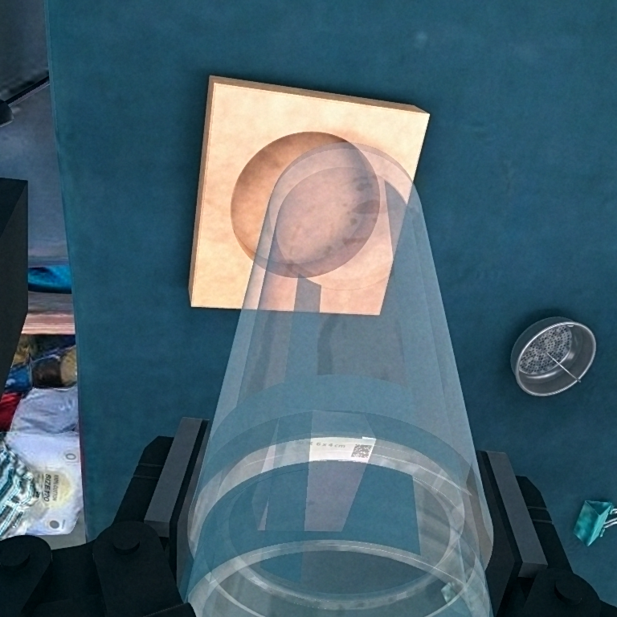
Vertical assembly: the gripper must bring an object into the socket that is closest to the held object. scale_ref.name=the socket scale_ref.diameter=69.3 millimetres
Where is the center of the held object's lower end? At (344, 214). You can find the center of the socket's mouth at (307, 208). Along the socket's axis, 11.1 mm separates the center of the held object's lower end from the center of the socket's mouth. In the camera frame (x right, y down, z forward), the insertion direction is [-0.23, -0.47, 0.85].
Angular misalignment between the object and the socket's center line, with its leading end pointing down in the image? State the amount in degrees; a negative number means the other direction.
-5

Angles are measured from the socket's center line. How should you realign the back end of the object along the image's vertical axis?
Tilt it up

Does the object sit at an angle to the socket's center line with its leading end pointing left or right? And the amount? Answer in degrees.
Right, 16 deg

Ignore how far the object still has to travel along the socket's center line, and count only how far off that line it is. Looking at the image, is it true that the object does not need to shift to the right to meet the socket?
Yes

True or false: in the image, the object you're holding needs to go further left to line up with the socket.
True

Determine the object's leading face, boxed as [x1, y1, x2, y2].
[269, 141, 419, 278]

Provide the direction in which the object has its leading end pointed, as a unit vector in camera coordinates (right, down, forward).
[0.05, -0.55, 0.83]

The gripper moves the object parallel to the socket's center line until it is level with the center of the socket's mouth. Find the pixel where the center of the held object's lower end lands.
(337, 206)
